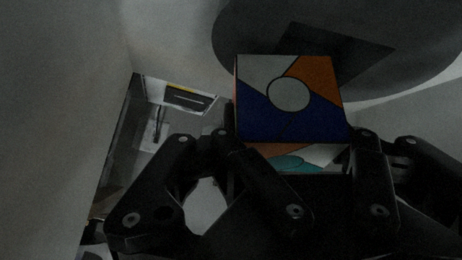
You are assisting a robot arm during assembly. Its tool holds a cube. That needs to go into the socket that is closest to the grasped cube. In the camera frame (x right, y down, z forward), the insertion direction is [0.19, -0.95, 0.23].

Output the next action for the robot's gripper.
Tilt the cube's rear end 13° to the left and 12° further from the camera, pivoting on its leading end. Turn it 8° clockwise, as seen from its rear end. Move the cube 25.7 mm to the right and 13.4 mm nearer to the camera. Then slide it straight in.
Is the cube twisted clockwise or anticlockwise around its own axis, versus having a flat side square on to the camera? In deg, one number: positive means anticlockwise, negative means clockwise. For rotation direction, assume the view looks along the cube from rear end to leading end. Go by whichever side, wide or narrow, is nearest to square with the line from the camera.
-14
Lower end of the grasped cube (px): [274, 84]
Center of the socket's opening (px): [318, 61]
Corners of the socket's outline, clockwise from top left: [291, 20], [397, 49], [336, 89], [261, 71]
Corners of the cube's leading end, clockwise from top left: [235, 52], [331, 55], [303, 107], [231, 106]
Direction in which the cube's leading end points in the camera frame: [0.00, -0.89, 0.46]
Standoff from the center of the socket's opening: 11.8 mm
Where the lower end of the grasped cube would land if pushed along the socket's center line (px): [277, 68]
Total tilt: 17°
